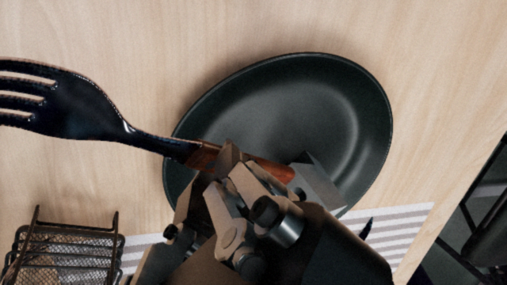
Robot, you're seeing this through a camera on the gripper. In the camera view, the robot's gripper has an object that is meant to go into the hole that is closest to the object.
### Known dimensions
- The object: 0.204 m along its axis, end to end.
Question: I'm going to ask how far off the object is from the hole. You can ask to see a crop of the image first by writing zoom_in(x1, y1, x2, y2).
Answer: zoom_in(220, 110, 340, 230)
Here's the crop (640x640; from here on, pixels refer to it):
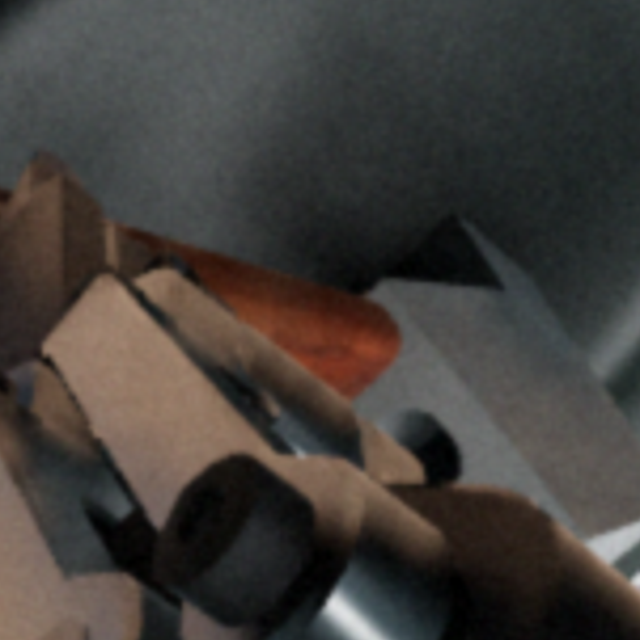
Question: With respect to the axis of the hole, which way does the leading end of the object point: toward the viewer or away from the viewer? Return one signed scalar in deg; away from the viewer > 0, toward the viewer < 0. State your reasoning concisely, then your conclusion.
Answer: Leading end at (348, 358)
10 mm back along its center line: (313, 348)
If it were straight, that would be at (320, 358)
The difference has a component of 5.7 px away from the viewer
At about 7.34 px/mm, that's 5.7 / 7.34 = 0.8 mm
Its tail end leans asin(0.8 / 10) = 5° that way, so its leading end points toward the viewer
Answer: -5
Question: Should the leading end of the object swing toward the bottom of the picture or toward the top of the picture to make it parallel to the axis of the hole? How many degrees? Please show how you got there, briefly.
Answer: Leading end at (348, 358)
10 mm back along its center line: (313, 348)
If it were straight, that would be at (320, 358)
The difference has a component of 10.1 px toward the top of the picture
At about 7.89 px/mm, that's 10.1 / 7.89 = 1.3 mm
Its tail end leans asin(1.3 / 10) = 7° that way, so its leading end points toward the bottom of the picture
Answer: 7° up
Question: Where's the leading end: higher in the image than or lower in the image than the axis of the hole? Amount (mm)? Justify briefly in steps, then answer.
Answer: Leading end at (348, 358), hole at (391, 474)
Gap along the axis ≈ 12.7 mm
Pushed straight in, it lands at (382, 357)
Its miss has a component of 117.1 px toward the top of the picture
Scale that way ≈ 7.34 px/mm
Offset = 117.1 / 7.34 = 16.0 mm
Answer: 16.0 mm higher
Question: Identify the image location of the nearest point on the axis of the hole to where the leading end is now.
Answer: (358, 480)
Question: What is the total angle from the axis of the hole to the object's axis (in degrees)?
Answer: 9
